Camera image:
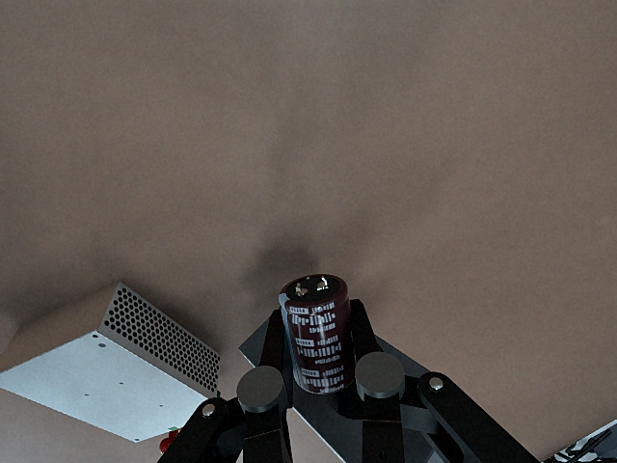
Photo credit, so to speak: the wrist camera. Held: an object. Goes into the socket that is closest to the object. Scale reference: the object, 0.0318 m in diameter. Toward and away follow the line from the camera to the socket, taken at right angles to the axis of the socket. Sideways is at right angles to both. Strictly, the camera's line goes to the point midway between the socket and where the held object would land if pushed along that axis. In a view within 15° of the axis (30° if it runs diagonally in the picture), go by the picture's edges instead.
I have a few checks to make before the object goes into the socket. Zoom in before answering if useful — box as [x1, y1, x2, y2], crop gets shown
[200, 183, 480, 463]
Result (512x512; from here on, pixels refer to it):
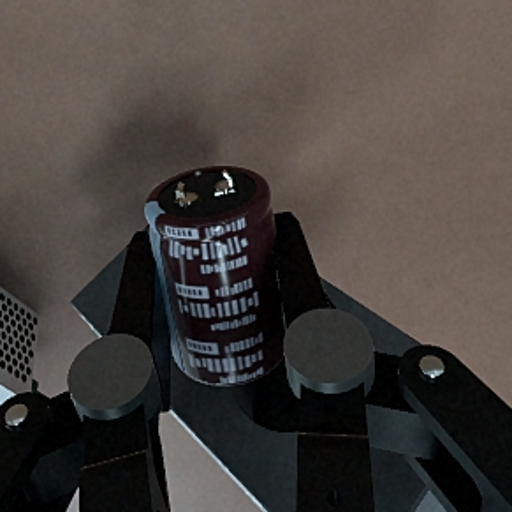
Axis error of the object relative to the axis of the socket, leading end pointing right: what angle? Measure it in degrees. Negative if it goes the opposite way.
-17
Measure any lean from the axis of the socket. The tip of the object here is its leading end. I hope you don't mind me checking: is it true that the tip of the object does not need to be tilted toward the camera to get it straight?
Yes
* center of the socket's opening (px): x=288, y=365
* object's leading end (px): x=231, y=344
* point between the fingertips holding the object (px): x=217, y=252
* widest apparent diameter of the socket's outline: 127 px
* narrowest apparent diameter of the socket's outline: 121 px
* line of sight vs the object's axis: 51°
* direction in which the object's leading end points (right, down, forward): [0.15, 0.94, 0.30]
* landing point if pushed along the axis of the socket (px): x=251, y=377
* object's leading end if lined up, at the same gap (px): x=271, y=331
